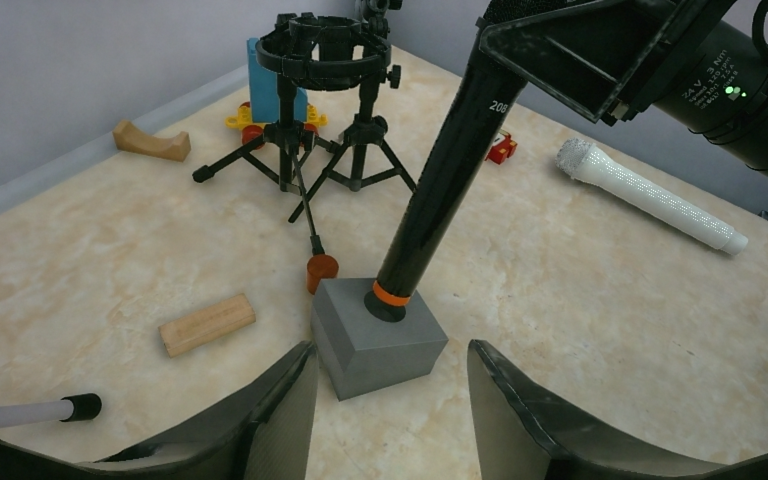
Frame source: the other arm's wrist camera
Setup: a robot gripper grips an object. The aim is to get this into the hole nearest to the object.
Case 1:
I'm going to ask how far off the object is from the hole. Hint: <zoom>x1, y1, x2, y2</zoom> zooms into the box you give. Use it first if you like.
<zoom>310, 150, 520, 360</zoom>
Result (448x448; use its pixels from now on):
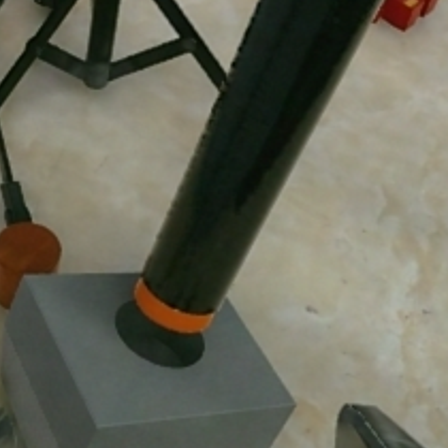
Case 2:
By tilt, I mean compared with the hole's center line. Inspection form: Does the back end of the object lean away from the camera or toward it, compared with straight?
The back end leans 4° away from the camera.
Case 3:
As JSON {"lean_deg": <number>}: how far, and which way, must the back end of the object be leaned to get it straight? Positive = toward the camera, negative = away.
{"lean_deg": 4}
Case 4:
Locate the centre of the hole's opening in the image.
(160, 332)
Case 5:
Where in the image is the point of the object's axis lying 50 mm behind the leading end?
(222, 201)
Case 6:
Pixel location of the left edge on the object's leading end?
(135, 288)
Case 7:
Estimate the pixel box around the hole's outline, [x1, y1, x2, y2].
[114, 298, 204, 368]
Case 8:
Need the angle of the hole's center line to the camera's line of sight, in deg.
52°
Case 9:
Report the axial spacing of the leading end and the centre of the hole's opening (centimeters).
1.2 cm
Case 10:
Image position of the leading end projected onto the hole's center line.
(171, 309)
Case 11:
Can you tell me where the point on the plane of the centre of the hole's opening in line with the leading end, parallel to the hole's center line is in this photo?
(160, 329)
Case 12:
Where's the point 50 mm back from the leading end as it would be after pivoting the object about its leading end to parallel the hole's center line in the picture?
(222, 206)
